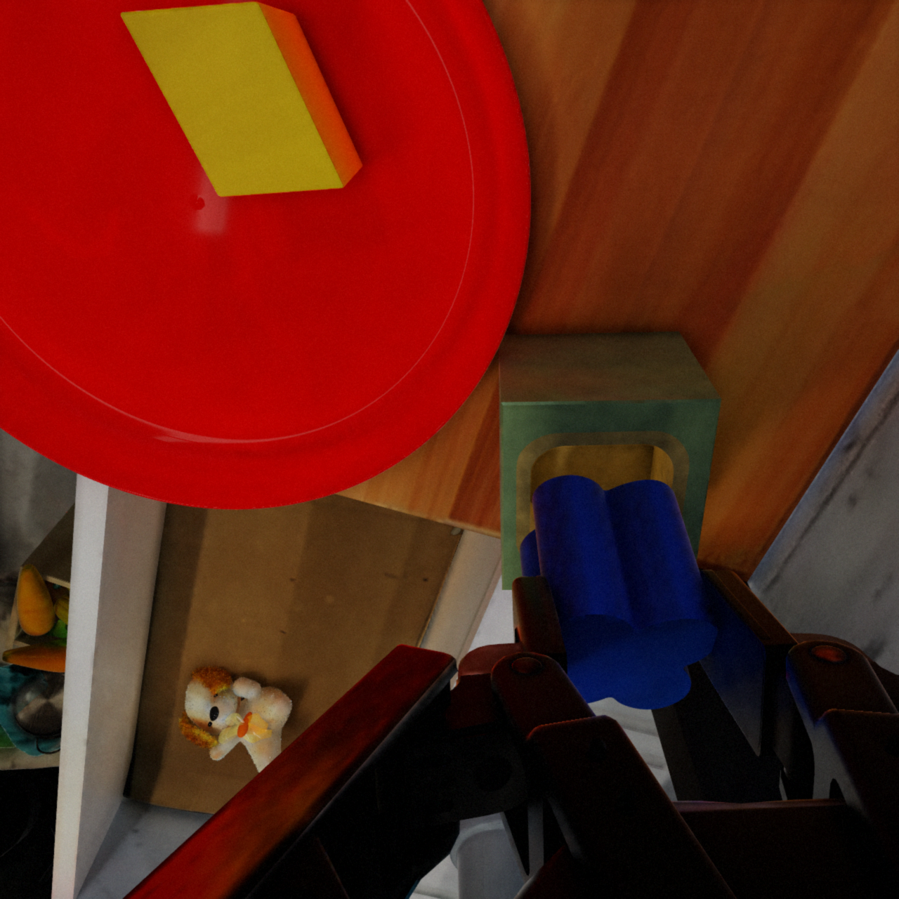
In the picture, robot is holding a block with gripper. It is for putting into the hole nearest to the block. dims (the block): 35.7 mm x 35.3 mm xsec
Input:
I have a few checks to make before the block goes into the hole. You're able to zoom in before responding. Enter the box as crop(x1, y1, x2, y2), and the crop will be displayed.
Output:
crop(400, 350, 790, 740)
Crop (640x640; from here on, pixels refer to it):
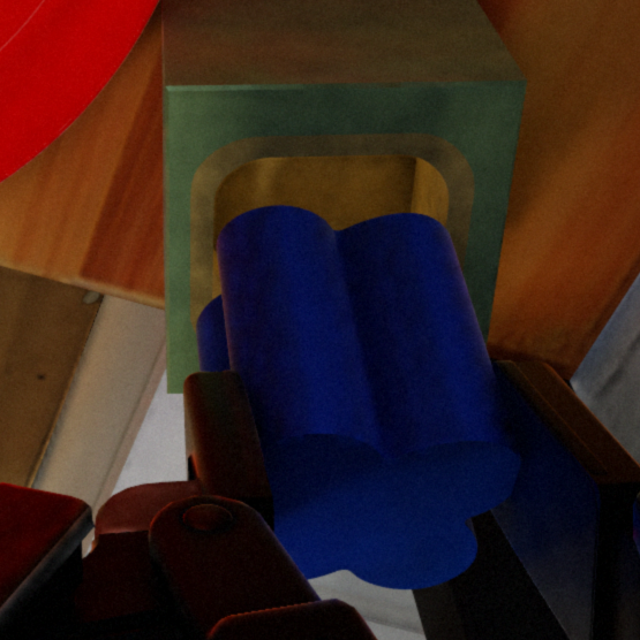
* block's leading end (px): [319, 290]
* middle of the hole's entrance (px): [327, 255]
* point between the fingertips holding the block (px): [361, 427]
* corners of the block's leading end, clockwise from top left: [226, 199], [467, 215], [400, 369], [187, 357]
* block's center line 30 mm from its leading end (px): [352, 456]
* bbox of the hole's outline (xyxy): [211, 154, 455, 347]
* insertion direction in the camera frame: [0.05, -0.49, 0.87]
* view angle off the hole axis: 34 deg
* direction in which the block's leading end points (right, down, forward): [0.00, -0.67, 0.74]
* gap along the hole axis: 12 mm
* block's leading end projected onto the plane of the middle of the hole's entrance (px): [310, 246]
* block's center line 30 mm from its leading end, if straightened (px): [347, 421]

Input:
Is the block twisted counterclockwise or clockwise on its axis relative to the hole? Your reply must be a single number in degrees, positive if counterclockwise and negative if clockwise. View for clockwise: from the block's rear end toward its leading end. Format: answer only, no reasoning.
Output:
-8

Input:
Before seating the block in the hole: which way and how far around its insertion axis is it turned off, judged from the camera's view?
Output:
clockwise 8°

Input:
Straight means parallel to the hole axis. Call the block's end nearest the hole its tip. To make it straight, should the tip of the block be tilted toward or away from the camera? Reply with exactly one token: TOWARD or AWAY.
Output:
AWAY

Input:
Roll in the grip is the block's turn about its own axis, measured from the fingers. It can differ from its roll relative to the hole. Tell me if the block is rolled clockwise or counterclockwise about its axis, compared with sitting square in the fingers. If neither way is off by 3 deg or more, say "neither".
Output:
clockwise

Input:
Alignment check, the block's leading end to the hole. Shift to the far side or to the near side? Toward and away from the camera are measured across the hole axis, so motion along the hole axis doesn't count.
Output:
far side

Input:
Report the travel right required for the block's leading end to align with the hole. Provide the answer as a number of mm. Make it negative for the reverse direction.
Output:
2

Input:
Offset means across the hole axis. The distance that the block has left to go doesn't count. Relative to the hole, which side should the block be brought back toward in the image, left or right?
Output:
Right

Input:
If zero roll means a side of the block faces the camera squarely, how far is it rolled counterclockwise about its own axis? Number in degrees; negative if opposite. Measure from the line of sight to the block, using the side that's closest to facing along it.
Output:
-20
